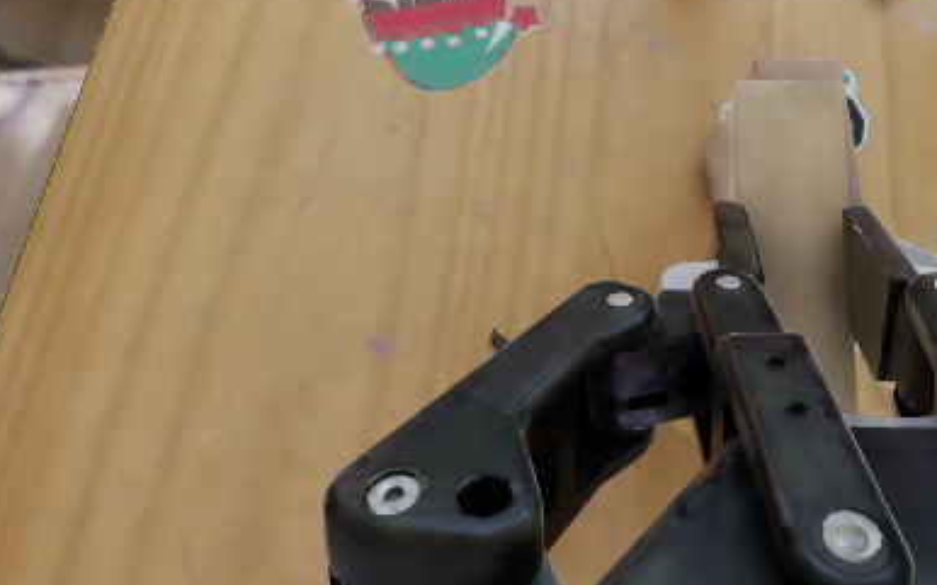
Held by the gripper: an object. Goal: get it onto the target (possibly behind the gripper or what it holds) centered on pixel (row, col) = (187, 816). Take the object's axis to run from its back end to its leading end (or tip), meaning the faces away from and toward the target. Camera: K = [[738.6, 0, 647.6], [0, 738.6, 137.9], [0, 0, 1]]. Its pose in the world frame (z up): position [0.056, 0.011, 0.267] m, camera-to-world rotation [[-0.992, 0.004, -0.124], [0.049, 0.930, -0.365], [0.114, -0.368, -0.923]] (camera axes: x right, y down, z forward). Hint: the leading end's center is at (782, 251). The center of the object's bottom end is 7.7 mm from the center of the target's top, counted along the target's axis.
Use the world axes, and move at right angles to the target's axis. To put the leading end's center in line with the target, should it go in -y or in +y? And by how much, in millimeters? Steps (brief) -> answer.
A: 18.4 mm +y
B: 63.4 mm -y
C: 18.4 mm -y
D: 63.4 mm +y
Move right ≈ 12.6 mm, along [-1.00, 0.05, 0.00]
Move down in the image ≈ -19.0 mm, along [0.05, 1.00, 0.00]
y: 12.6 × 0.05 + -19.0 × 1.0 = -18.4 mm
So: C

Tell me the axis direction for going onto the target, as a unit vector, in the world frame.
[0.00, 0.00, -1.00]

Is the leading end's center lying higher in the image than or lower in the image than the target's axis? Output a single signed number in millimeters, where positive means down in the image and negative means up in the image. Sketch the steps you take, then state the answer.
Leading end at (782, 251), target at (816, 187)
Gap along the axis ≈ 7.7 mm
Pushed straight on, it lands at (773, 258)
Its miss has a component of 73.0 px down in the image
Scale that way ≈ 3.85 px/mm
Offset = 73.0 / 3.85 = 19.0 mm
So: 19.0

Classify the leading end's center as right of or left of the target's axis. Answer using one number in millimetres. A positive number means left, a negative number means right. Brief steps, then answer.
Leading end at (782, 251), target at (816, 187)
Gap along the axis ≈ 7.7 mm
Pushed straight on, it lands at (773, 258)
Its miss has a component of 48.3 px left
Scale that way ≈ 3.85 px/mm
Offset = 48.3 / 3.85 = 12.5 mm
So: 12.5

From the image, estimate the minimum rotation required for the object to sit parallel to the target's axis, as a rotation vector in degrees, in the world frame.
[6, -8, 0]

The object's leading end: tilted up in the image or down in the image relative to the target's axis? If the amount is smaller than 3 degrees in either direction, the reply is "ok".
Up

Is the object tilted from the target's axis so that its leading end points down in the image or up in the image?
Up

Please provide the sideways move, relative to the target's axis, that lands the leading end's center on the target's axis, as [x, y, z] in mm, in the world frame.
[-13.5, -18.3, 0.0]

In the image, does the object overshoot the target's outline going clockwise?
Yes.

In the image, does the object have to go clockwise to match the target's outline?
No.
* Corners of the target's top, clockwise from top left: (753, 56), (842, 56), (887, 336), (785, 340)
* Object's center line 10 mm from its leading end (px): (789, 246)
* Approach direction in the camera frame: [-0.11, 0.37, 0.92]
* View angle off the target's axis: 26 degrees
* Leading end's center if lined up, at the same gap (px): (826, 177)
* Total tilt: 10 degrees
